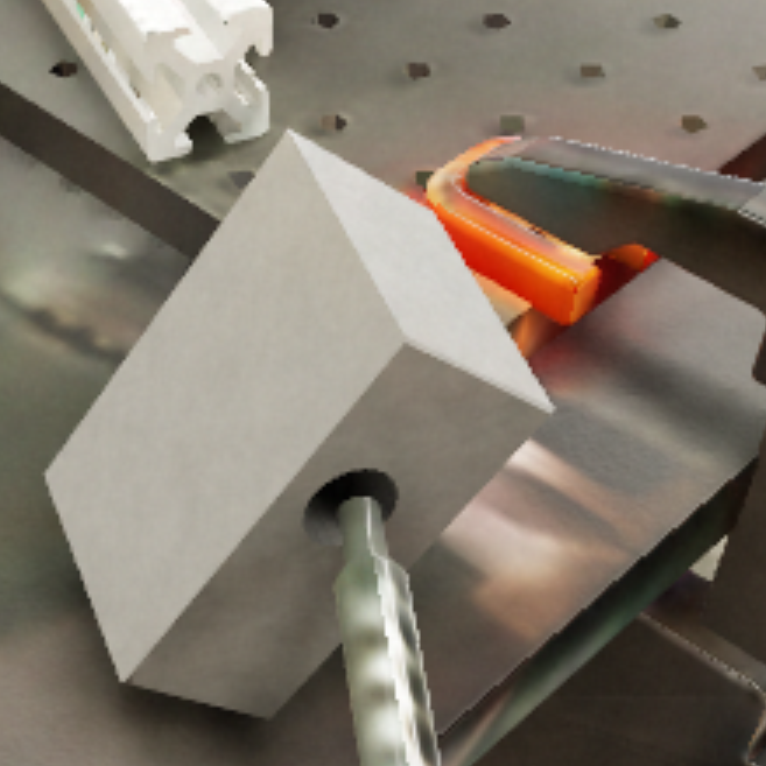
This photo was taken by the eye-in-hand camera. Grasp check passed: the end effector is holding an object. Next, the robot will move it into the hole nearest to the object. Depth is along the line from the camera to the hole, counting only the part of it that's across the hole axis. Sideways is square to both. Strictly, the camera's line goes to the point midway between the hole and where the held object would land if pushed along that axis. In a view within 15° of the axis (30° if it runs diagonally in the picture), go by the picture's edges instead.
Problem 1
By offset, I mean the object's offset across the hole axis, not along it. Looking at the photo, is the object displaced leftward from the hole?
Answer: No
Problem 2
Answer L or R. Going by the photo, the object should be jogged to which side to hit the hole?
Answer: L
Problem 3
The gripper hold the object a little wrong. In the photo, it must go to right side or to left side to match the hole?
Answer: Left side
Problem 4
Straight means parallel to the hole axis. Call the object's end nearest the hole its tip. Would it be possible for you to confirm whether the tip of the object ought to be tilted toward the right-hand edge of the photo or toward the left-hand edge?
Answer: It ought to be tilted toward the left-hand edge.
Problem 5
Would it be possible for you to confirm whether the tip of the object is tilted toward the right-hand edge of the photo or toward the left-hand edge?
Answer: It is tilted toward the right-hand edge.
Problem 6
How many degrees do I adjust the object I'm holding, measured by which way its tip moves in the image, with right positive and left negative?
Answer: -13.1°
